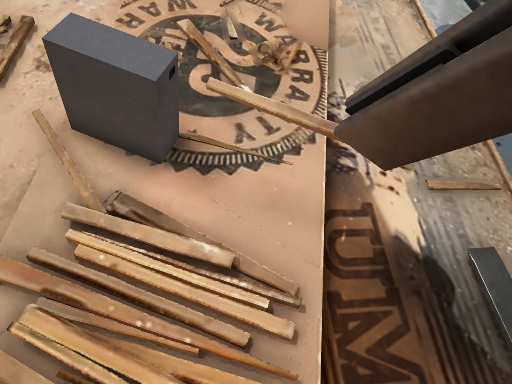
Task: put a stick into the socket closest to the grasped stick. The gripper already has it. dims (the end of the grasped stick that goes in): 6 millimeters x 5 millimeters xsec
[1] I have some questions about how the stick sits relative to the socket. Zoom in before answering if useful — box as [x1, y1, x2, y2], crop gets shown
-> [120, 10, 260, 150]
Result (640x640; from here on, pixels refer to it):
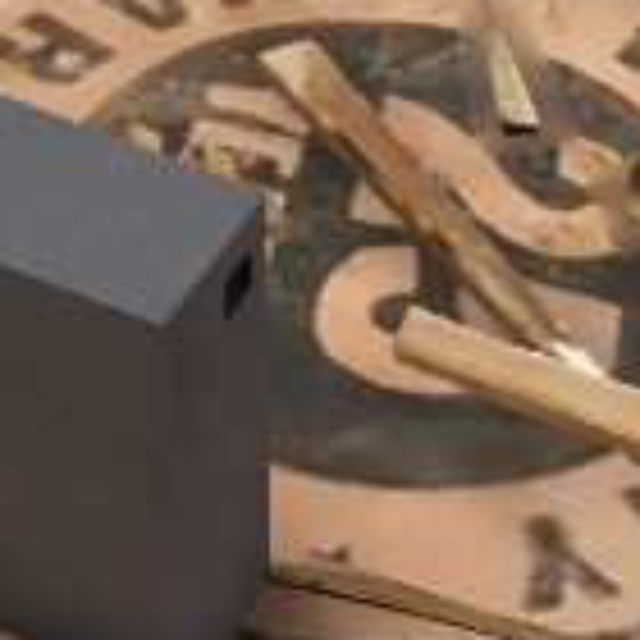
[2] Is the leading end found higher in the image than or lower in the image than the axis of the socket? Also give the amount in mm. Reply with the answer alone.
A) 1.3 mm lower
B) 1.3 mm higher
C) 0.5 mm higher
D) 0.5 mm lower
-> B
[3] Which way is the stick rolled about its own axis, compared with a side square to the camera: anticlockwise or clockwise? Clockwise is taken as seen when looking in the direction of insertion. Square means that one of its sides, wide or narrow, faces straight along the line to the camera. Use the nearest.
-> clockwise
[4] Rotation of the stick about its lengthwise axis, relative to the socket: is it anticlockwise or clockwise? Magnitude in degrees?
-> Hard to tell from this view: probably between 2° anticlockwise and 37° anticlockwise. I'd look again from closer, or from another side.
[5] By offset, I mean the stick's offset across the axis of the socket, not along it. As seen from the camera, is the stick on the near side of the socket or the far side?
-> near
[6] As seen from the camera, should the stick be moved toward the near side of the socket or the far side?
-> far
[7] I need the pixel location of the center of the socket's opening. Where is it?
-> (238, 286)
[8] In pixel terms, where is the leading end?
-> (404, 334)
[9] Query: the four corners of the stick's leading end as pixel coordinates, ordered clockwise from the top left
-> (412, 302), (416, 325), (396, 365), (391, 343)
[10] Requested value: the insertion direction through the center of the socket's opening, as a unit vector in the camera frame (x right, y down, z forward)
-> [-0.93, -0.37, 0.08]
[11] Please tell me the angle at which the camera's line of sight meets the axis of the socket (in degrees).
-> 70
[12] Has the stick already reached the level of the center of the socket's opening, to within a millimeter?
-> no
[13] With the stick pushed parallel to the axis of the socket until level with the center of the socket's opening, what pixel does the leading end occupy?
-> (215, 263)
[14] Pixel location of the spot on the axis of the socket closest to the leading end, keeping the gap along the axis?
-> (420, 354)
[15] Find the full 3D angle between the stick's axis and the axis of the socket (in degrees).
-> 1
